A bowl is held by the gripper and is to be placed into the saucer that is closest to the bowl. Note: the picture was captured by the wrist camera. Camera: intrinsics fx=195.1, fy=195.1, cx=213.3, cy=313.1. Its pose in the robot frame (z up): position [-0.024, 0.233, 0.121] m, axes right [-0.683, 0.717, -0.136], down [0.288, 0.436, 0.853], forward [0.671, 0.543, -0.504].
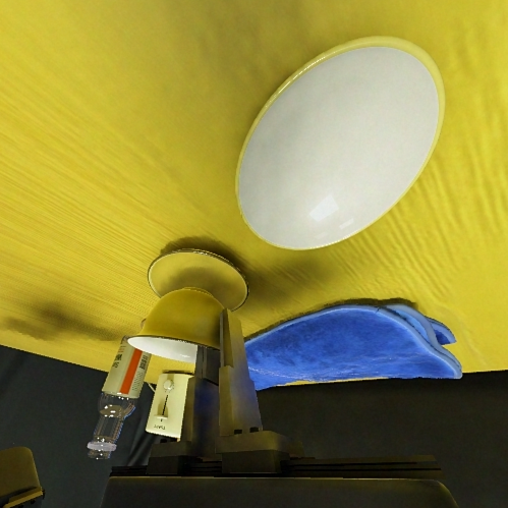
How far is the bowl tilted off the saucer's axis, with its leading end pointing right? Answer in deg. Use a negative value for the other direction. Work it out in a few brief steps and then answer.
Leading end at (196, 296)
50 mm back along its center line: (184, 347)
If it were straight, that would be at (185, 345)
The difference has a component of 0.7 px left
At about 1.21 px/mm, that's 0.7 / 1.21 = 0.6 mm
Its tail end leans asin(0.6 / 50) = 1° that way, so its leading end points right
So: 1

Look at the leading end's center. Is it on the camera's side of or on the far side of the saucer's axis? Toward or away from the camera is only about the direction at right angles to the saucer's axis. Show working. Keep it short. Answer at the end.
Leading end at (196, 296), saucer at (197, 290)
Gap along the axis ≈ 4.3 mm
Pushed straight in, it lands at (197, 292)
Its miss has a component of 2.3 px away from the camera
Scale that way ≈ 0.62 px/mm
Offset = 2.3 / 0.62 = 3.7 mm
So: far side

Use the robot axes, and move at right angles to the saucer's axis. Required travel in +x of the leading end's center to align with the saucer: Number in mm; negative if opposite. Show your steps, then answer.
Move right ≈ -0.1 mm, along [-0.53, 0.85, 0.00]
Move away from the camera ≈ -3.8 mm, along [0.85, 0.53, 0.00]
x: -0.1 × -0.53 + -3.8 × 0.85 = -3.2 mm
So: -3.2

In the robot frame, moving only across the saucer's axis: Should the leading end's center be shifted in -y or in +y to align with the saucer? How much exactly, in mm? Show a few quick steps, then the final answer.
Move right ≈ -0.1 mm, along [-0.53, 0.85, 0.00]
Move away from the camera ≈ -3.8 mm, along [0.85, 0.53, 0.00]
y: -0.1 × 0.85 + -3.8 × 0.53 = -2.1 mm
So: -y, 2.1 mm

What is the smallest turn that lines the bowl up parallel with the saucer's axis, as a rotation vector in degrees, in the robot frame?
[3, -7, 0]

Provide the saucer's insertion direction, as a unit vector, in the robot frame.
[0.00, 0.00, -1.00]

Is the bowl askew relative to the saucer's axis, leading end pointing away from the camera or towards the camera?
towards

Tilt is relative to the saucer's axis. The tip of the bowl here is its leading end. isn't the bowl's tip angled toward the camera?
yes

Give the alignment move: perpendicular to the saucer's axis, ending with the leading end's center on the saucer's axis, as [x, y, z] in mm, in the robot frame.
[-3.1, -2.1, 0.0]

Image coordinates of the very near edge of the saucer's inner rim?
(205, 255)

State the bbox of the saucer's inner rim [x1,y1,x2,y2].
[149, 253, 246, 315]

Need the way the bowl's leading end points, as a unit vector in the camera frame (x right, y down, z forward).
[0.17, -0.91, 0.39]

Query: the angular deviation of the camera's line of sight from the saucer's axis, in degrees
54 deg
